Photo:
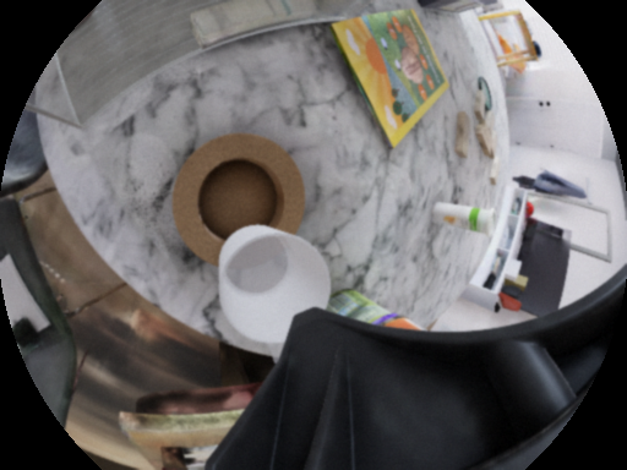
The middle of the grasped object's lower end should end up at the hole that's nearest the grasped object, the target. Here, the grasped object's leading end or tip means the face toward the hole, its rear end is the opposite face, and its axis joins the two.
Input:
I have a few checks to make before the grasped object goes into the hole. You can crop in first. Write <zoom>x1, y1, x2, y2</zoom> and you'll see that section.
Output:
<zoom>70, 40, 410, 380</zoom>
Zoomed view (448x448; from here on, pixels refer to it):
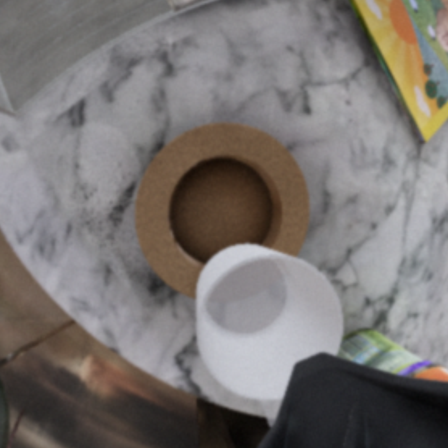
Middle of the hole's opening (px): x=227, y=214
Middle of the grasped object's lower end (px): x=246, y=293
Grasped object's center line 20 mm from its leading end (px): x=254, y=306
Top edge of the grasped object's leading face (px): x=241, y=244
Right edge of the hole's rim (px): x=282, y=210
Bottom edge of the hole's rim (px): x=231, y=272
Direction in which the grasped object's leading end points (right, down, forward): [-0.41, -0.13, 0.90]
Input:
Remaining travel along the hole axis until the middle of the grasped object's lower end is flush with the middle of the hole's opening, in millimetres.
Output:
Can't tell exactly when looking along the axis: probably 1 to 14 mm. A side view would help.
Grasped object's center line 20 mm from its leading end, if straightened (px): x=259, y=311
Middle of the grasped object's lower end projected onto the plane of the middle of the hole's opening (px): x=244, y=291
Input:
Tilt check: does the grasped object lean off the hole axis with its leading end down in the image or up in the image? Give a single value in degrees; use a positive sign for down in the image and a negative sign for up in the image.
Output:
7
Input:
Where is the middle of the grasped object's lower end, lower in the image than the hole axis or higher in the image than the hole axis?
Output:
Lower
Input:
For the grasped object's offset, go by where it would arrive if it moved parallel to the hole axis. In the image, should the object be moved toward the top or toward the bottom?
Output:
Top
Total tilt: 8°
